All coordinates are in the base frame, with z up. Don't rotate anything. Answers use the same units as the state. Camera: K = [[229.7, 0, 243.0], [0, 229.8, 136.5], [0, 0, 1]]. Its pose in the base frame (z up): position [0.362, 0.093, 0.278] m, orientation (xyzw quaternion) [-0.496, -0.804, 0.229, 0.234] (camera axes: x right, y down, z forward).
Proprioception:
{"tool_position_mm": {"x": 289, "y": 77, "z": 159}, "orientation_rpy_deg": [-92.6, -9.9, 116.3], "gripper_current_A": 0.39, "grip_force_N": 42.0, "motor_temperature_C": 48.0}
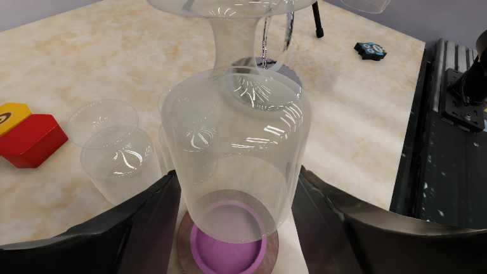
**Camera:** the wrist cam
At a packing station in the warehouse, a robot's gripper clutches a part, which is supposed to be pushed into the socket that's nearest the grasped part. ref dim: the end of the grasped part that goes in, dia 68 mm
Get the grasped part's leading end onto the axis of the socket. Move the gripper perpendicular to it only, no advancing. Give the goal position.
{"x": 287, "y": 81, "z": 159}
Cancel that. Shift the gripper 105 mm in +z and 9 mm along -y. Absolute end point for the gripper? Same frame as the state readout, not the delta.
{"x": 289, "y": 68, "z": 264}
